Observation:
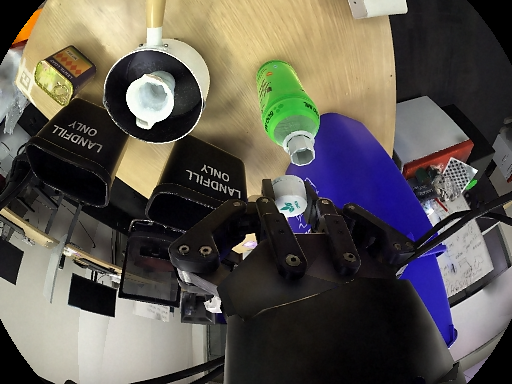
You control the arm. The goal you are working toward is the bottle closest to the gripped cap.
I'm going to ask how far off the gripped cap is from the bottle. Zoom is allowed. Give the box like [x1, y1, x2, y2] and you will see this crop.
[250, 130, 350, 230]
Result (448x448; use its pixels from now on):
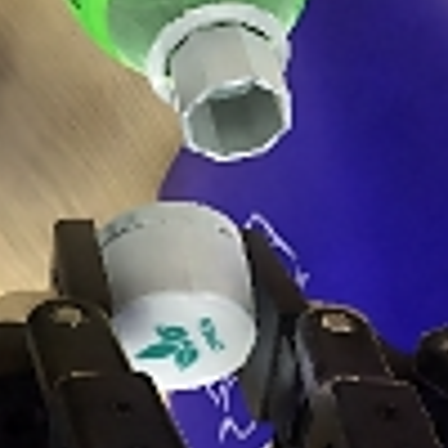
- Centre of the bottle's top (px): (237, 121)
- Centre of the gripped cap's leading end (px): (164, 256)
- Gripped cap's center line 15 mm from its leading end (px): (172, 320)
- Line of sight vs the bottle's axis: 46°
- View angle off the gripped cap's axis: 49°
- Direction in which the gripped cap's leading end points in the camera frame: [0.00, -0.76, 0.65]
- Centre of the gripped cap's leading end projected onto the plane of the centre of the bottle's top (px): (143, 143)
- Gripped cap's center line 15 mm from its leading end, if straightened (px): (175, 323)
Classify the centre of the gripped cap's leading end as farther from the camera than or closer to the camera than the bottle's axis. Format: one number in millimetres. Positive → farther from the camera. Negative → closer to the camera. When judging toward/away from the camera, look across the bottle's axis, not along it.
+0.1
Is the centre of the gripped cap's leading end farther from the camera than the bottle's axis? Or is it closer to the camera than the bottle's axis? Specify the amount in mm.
0.1 mm farther
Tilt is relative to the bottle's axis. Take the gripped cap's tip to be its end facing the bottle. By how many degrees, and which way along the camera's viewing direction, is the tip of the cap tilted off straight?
5° away from the camera
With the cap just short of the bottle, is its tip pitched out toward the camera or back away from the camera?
Back away from the camera
